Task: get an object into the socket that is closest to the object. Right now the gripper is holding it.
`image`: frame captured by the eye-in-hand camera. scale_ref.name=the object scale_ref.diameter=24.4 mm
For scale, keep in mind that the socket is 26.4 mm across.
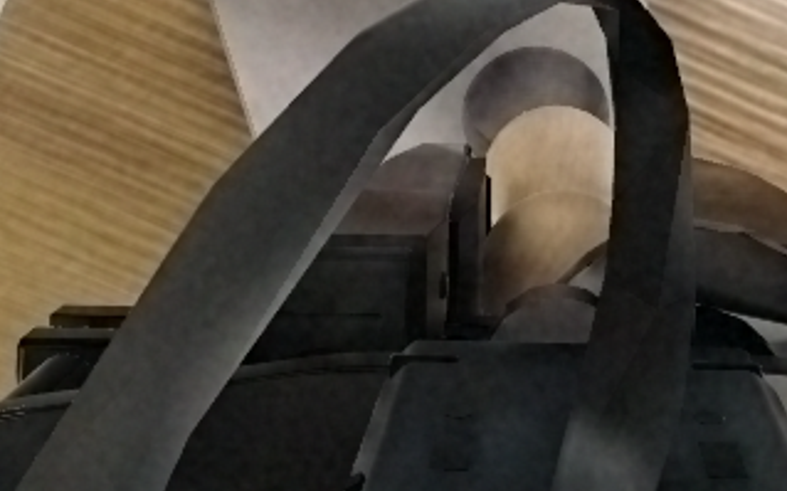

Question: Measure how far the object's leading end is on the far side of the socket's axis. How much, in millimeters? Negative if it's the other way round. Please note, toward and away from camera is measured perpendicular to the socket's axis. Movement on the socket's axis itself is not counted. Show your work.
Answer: Leading end at (556, 181), socket at (535, 116)
Gap along the axis ≈ 16.6 mm
Pushed straight in, it lands at (551, 134)
Its miss has a component of 19.9 px further from the camera
Scale that way ≈ 5.23 px/mm
Offset = 19.9 / 5.23 = 3.8 mm
Answer: 3.8
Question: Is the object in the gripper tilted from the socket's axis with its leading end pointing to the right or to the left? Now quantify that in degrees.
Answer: Right, 1 degree
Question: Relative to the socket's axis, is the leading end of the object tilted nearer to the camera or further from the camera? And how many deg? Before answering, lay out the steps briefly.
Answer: If it were straight, the object would be seen about 29° from end-on
It's seen about 13° from end-on
Its back end leans 29 - 13 = 16° nearer to the camera, so its leading end points further from the camera
Answer: Further, 16 degrees
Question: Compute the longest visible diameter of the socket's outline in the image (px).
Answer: 148 px
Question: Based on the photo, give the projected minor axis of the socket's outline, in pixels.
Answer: 137 px
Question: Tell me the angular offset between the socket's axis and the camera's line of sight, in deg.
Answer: 25 degrees
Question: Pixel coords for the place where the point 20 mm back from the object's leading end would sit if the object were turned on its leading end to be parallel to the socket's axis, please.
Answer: (564, 249)
